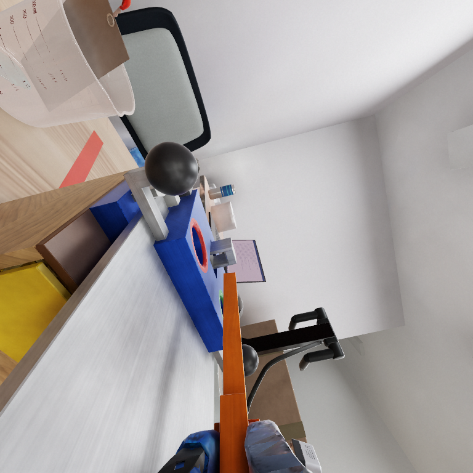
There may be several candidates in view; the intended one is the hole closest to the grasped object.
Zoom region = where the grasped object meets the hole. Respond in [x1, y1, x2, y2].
[180, 210, 280, 310]
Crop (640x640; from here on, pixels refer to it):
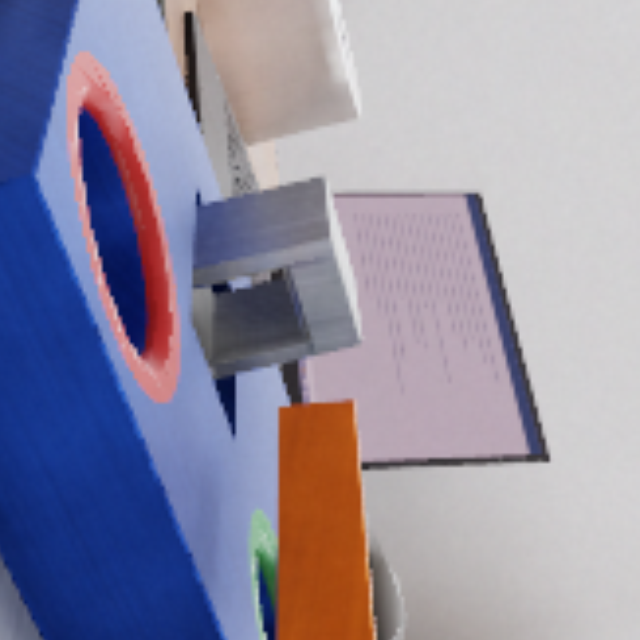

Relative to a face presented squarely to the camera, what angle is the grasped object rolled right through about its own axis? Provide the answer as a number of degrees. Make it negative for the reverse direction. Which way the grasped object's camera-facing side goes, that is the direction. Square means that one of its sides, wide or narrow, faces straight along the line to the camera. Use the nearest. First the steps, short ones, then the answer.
Across its leading end, its midline runs from (280, 423) to (356, 416)
Square to the camera, that would run from (279, 421) to (356, 417)
So it's rolled about 2° left
Final answer: -2

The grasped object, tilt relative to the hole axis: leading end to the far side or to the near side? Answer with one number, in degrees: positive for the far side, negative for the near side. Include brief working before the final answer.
Leading end at (318, 419)
20 mm back along its center line: (325, 563)
If it were straight, that would be at (329, 564)
The difference has a component of 0.6 px to the near side
At about 7.91 px/mm, that's 0.6 / 7.91 = 0.1 mm
Its back end leans asin(0.1 / 20) = 0° that way
Final answer: 0

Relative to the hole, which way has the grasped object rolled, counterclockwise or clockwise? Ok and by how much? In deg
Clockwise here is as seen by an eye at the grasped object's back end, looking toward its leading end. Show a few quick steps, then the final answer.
Across its leading end, its midline runs from (280, 423) to (356, 416)
Matched to the hole, that would run from (281, 427) to (355, 411)
So it's rolled about 9° clockwise
Final answer: 9 deg clockwise

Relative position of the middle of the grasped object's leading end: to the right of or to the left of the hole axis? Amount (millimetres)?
7.4 mm right
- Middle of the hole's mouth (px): (247, 315)
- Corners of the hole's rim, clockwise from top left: (187, 293), (283, 270), (304, 337), (211, 359)
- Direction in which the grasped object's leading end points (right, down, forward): [-0.06, -0.50, 0.86]
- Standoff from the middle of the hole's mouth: 19.7 mm
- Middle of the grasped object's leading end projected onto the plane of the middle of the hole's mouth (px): (310, 307)
